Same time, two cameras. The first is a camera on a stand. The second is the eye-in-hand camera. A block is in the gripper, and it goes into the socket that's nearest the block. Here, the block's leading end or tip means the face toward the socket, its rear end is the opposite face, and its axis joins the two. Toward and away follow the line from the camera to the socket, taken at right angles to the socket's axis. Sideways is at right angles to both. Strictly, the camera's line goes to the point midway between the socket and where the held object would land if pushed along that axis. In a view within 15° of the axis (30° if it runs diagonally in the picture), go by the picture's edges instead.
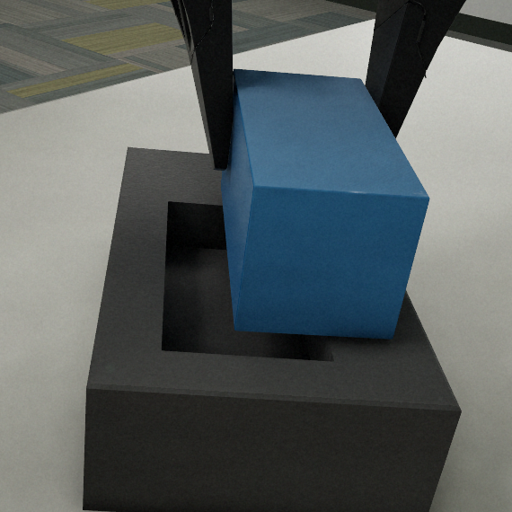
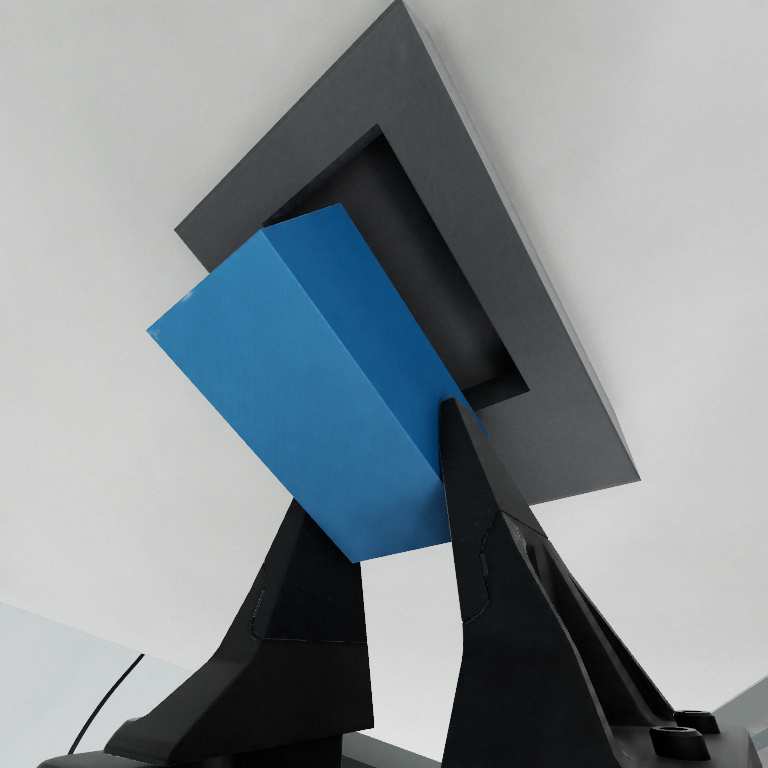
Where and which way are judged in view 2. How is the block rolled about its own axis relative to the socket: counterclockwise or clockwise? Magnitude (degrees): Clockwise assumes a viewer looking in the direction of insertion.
0 degrees

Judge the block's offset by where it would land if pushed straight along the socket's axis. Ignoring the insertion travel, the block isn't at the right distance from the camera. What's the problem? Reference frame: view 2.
It's too far from the camera.

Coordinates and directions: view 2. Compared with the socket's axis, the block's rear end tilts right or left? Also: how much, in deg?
2 degrees left

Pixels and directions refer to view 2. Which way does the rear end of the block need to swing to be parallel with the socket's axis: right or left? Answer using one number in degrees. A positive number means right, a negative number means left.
2

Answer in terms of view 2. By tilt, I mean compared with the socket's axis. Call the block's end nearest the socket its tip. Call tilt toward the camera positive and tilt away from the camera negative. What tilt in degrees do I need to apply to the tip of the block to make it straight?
+2°

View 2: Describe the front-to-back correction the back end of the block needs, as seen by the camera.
Leaning away from the camera
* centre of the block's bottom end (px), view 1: (294, 251)
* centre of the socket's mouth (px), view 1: (238, 269)
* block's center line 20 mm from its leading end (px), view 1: (305, 190)
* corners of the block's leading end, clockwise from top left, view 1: (220, 185), (338, 193), (393, 340), (234, 331)
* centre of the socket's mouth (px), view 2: (400, 309)
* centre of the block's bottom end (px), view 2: (368, 358)
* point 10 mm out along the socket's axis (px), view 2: (392, 323)
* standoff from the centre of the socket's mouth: 2.8 mm
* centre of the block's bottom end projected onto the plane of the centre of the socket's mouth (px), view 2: (371, 354)
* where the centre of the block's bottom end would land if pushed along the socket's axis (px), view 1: (293, 259)
